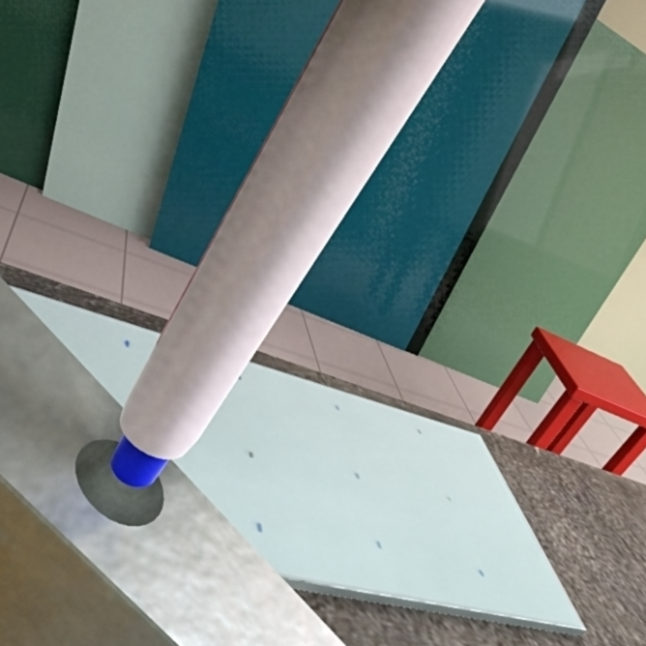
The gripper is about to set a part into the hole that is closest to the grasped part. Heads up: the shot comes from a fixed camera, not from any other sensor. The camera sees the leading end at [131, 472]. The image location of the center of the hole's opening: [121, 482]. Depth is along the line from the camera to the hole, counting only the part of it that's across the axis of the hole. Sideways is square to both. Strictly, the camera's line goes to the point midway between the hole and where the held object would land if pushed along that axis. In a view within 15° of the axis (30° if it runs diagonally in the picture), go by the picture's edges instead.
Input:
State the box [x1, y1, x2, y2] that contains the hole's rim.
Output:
[75, 439, 163, 526]
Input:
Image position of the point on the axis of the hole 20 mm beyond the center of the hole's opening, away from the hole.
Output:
[208, 410]
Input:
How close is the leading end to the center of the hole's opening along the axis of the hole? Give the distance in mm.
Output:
1.1 mm
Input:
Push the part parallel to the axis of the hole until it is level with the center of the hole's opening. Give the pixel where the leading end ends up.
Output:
[127, 475]
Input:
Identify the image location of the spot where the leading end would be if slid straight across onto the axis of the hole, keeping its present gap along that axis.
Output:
[126, 478]
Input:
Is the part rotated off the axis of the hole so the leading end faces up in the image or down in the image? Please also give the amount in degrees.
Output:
14° down
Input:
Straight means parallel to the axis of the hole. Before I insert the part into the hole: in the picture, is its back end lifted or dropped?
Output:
Lifted
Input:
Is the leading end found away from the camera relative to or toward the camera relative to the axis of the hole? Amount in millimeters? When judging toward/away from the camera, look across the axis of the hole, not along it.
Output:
1.6 mm away
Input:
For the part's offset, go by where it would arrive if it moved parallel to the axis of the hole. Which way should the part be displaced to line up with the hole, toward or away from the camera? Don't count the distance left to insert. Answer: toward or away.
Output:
toward
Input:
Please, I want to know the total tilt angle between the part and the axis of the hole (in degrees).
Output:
14
